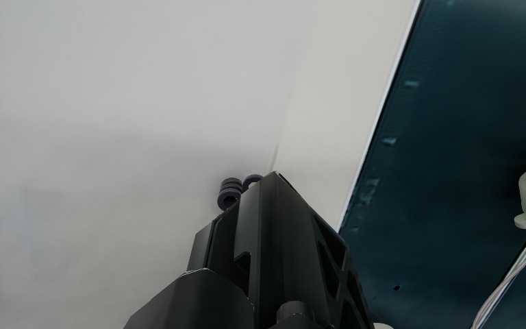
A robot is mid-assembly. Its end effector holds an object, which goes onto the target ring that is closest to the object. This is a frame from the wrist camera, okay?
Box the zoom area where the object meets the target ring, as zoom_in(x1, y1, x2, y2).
zoom_in(200, 130, 310, 240)
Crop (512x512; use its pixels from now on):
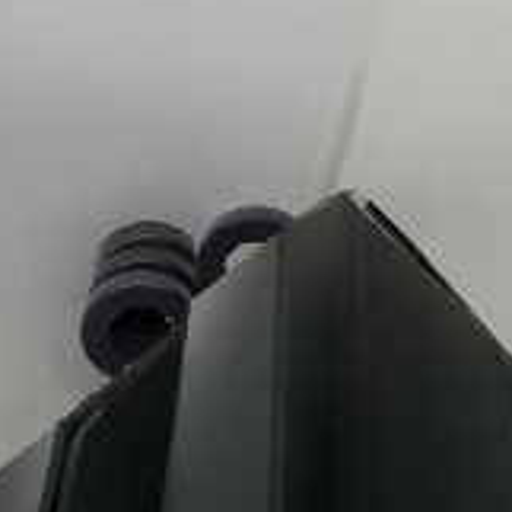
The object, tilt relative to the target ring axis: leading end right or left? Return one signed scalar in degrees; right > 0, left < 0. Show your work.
Leading end at x=257, y=259
10 mm back along its center line: x=254, y=330
If it were straight, that would be at x=268, y=331
The difference has a component of 13.6 px left
At about 14.28 px/mm, that's 13.6 / 14.28 = 1.0 mm
Its tail end leans asin(1.0 / 10) = 6° that way, so its leading end points right
Answer: 6
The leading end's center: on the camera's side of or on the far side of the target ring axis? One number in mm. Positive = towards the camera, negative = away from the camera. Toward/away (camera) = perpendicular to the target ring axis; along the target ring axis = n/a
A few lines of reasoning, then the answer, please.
Leading end at x=257, y=259, target ring at x=140, y=335
Gap along the axis ≈ 2.1 mm
Pushed straight on, it lands at x=255, y=245
Its miss has a component of 78.7 px towards the camera
Scale that way ≈ 11.14 px/mm
Offset = 78.7 / 11.14 = 7.1 mm
Answer: 7.1
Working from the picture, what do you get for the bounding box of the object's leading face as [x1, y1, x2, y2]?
[194, 203, 320, 314]
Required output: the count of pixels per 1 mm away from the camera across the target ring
10.9
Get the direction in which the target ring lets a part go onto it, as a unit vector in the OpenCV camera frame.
[-0.10, -0.45, 0.89]
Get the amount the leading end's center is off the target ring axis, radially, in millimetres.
11.7 mm
